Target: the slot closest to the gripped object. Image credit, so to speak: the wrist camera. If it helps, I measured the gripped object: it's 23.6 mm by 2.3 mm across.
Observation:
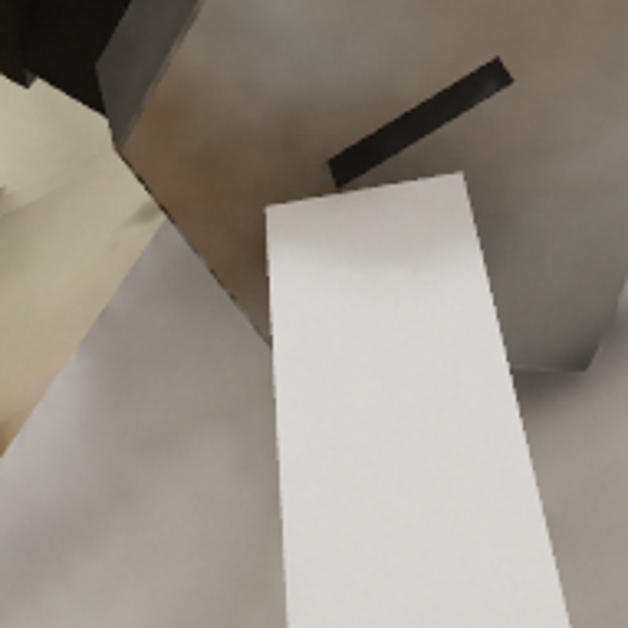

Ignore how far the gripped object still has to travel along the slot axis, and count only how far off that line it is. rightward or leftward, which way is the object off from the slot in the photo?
leftward
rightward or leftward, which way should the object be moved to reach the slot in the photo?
rightward
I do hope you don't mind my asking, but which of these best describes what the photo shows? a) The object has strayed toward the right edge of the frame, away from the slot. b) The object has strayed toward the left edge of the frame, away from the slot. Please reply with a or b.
b
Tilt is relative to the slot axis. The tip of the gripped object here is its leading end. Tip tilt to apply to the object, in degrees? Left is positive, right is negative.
+4°
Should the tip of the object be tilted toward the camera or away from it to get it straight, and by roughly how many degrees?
Toward the camera, 11°
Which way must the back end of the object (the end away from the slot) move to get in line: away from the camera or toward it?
Away from the camera
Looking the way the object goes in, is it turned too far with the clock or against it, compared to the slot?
With it
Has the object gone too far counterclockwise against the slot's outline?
No
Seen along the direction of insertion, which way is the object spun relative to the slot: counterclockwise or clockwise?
It's spun clockwise.
